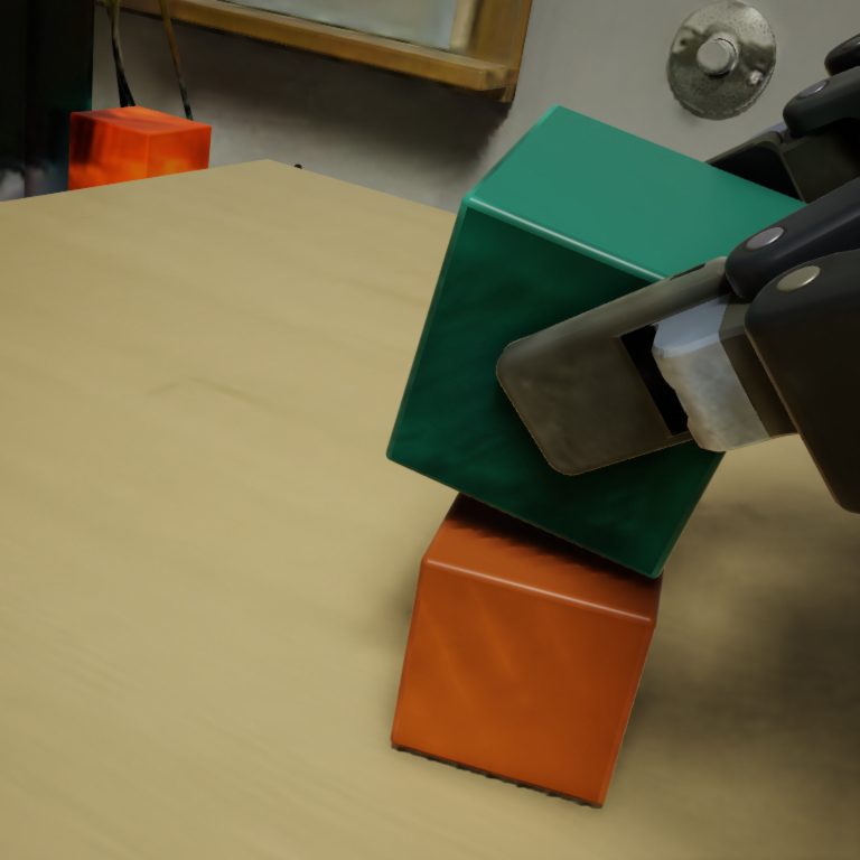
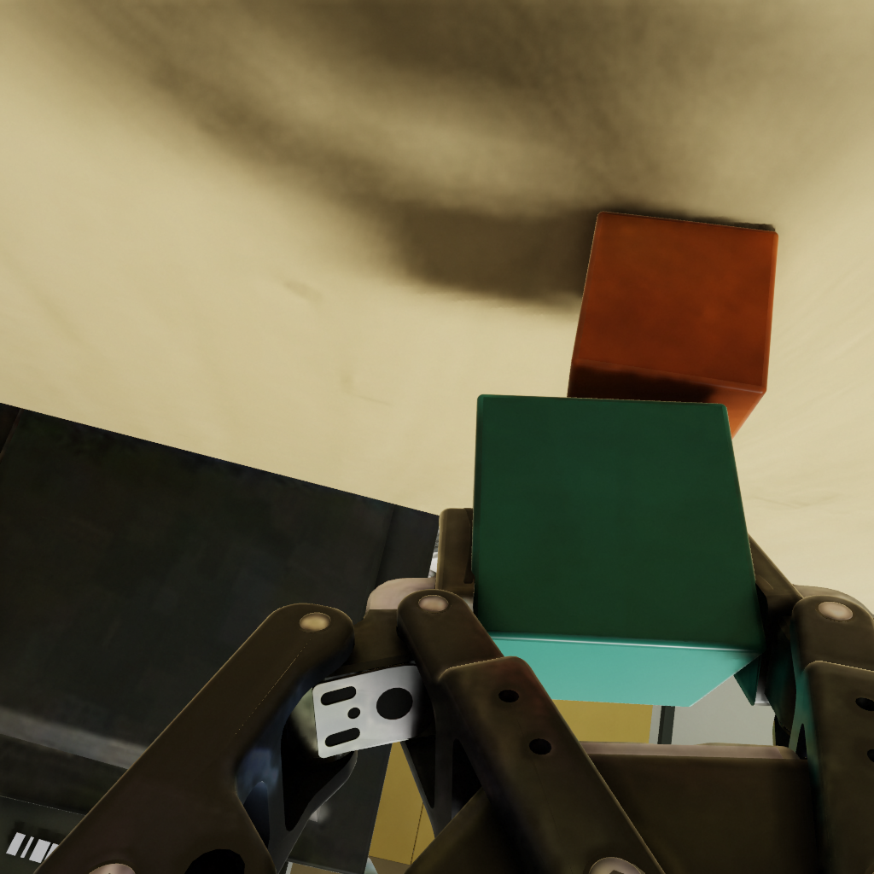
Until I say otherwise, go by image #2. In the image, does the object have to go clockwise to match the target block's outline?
No.
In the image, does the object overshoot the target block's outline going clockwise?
Yes.
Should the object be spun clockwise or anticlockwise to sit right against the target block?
anticlockwise
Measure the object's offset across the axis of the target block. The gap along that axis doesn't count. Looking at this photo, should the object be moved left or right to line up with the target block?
It should be moved right.
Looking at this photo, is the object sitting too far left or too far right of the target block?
It's sitting too far left.
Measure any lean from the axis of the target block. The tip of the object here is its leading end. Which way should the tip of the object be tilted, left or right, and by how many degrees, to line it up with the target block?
Right, 11 degrees
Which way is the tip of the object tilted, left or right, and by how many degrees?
Left, 11 degrees
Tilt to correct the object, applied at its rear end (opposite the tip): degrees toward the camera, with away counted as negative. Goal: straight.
-9°
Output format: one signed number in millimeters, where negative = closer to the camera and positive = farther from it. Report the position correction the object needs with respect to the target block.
-3.6
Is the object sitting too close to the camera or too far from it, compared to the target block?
Too far
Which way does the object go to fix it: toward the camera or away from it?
Toward the camera, 3.6 mm.
